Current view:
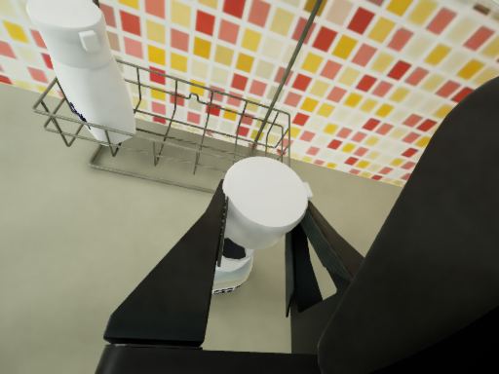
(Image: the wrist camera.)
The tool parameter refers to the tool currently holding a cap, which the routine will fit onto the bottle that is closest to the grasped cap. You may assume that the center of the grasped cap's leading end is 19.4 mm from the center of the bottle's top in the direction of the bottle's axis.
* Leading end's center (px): (252, 216)
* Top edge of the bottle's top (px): (235, 209)
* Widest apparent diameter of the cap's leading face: 70 px
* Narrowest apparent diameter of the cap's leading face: 60 px
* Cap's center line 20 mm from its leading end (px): (261, 199)
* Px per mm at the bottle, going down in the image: 1.4
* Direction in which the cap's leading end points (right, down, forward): [-0.25, 0.56, 0.79]
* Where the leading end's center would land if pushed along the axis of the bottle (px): (243, 228)
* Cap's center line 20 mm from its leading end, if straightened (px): (263, 199)

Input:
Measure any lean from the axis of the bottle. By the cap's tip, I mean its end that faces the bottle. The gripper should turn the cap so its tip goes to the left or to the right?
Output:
So the tip goes to the left.

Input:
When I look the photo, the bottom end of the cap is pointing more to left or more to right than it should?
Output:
right

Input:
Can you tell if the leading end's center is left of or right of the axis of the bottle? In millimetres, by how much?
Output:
6.2 mm right

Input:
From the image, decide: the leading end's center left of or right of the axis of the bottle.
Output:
Right

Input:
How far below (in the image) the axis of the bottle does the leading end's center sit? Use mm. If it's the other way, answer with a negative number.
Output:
-4.7

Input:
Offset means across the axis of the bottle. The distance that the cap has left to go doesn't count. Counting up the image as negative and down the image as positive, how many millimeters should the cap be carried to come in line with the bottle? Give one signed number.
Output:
+4.7 mm
